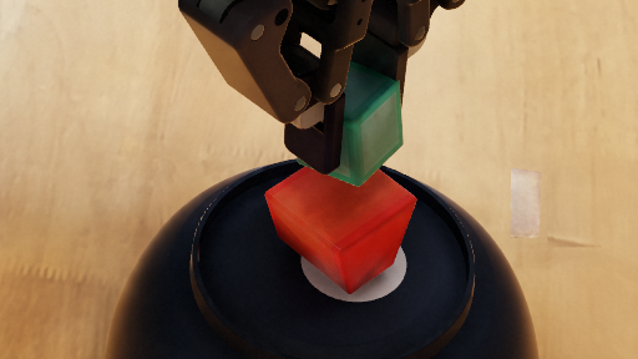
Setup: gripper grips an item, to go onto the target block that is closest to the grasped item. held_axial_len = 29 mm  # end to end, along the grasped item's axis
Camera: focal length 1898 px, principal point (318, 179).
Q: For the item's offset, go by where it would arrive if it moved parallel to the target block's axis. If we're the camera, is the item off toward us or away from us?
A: away from us

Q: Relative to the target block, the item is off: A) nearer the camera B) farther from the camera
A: B

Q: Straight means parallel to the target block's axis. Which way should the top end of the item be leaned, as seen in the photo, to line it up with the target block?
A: Right

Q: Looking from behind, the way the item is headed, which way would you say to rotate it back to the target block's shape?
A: Clockwise.

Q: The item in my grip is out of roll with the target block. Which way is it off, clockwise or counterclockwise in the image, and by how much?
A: Counterclockwise, by 10.1°.

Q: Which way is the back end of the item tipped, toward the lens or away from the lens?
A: Away from the lens

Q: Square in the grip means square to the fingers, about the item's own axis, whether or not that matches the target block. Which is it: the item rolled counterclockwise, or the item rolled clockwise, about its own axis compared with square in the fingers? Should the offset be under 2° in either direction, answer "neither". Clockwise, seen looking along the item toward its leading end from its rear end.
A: Counterclockwise
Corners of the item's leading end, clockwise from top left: (295, 163), (342, 120), (405, 144), (359, 189)
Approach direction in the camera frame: [-0.06, 0.70, 0.72]
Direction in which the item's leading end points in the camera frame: [0.08, 0.77, 0.63]
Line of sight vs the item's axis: 51.6°
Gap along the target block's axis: 15 mm
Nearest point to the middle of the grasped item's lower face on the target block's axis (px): (344, 165)
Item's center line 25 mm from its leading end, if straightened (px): (356, 102)
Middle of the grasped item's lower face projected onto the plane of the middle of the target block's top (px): (347, 182)
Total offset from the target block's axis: 6 mm
